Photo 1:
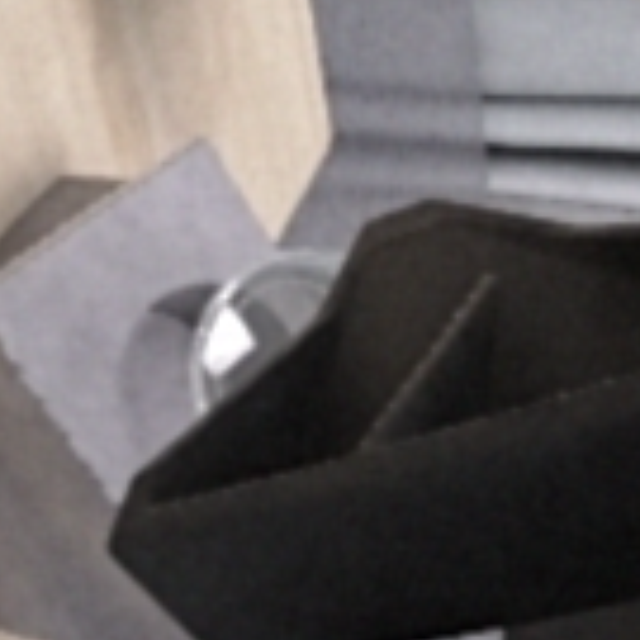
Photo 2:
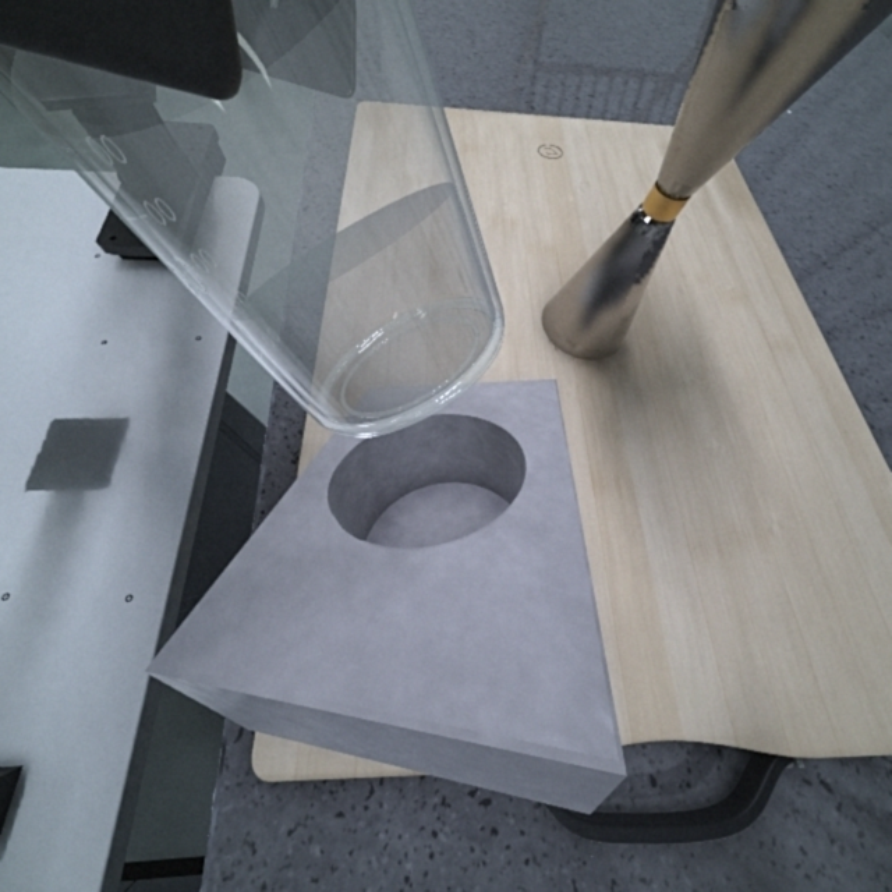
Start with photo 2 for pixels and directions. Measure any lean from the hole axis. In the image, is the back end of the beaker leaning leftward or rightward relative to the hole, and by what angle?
Leftward, 17°
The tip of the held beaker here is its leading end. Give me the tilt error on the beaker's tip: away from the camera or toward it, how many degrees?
Away from the camera, 6°
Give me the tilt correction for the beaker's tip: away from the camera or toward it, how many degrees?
Toward the camera, 6°
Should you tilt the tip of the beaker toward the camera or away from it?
toward
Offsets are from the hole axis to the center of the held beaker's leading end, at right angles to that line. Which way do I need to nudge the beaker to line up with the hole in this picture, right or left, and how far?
Left, 1.3 mm
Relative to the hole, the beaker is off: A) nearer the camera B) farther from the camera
B
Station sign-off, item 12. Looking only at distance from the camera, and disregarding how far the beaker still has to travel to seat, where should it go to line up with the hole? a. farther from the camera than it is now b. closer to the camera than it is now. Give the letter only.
b
